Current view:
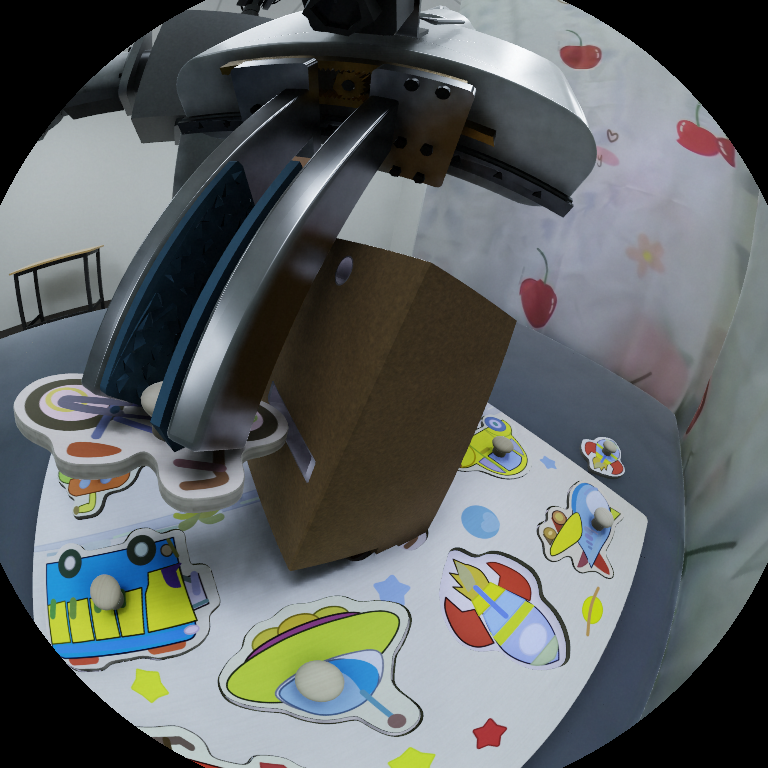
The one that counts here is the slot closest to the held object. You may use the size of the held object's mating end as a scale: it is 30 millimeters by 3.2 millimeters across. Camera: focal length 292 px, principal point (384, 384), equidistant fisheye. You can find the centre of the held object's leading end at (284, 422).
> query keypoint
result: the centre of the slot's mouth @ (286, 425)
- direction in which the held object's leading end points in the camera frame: [0.75, 0.11, 0.65]
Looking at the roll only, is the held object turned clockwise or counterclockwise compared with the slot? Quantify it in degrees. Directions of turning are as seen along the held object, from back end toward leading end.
9 degrees counterclockwise
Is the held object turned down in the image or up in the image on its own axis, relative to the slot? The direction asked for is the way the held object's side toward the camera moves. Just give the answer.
up
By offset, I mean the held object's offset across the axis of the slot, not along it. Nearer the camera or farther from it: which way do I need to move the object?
Farther from it.
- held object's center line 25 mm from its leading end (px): (191, 415)
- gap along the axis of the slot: 1.3 mm
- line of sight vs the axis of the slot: 67 degrees
